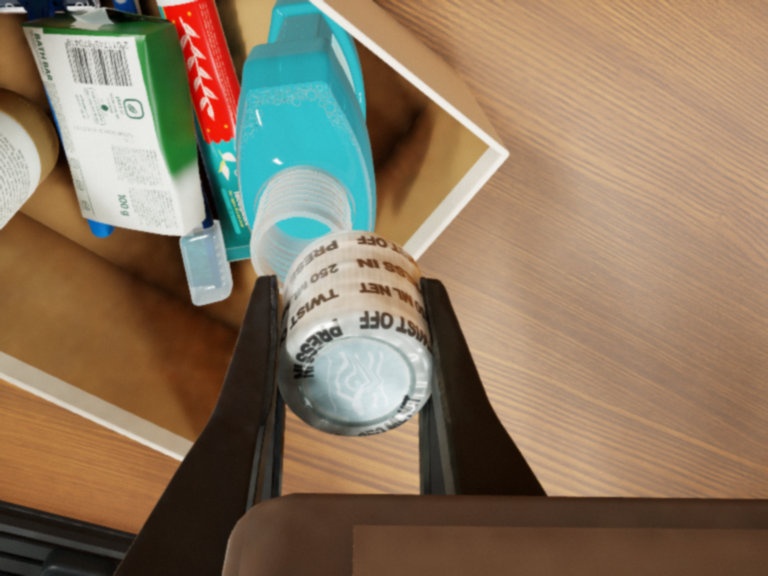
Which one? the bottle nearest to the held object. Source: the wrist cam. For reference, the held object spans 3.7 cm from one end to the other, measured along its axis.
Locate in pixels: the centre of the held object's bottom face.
[353, 284]
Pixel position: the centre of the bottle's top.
[300, 256]
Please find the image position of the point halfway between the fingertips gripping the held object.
[356, 294]
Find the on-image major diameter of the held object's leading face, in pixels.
129
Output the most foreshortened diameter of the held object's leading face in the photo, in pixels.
110
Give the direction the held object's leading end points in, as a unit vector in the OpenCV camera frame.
[-0.05, -0.52, 0.85]
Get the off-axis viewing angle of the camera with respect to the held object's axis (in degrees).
31
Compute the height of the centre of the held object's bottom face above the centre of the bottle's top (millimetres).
2.8
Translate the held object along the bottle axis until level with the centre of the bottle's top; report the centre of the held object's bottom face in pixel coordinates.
[353, 278]
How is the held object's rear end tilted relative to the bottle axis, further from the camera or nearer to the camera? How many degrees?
0 degrees
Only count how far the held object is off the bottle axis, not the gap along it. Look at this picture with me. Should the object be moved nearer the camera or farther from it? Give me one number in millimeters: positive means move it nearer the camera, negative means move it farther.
+5.6 mm
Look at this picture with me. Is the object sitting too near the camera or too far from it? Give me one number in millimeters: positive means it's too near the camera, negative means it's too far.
-5.6 mm
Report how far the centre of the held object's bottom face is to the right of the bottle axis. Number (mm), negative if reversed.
12.9
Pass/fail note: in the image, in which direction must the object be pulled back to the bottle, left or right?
Left
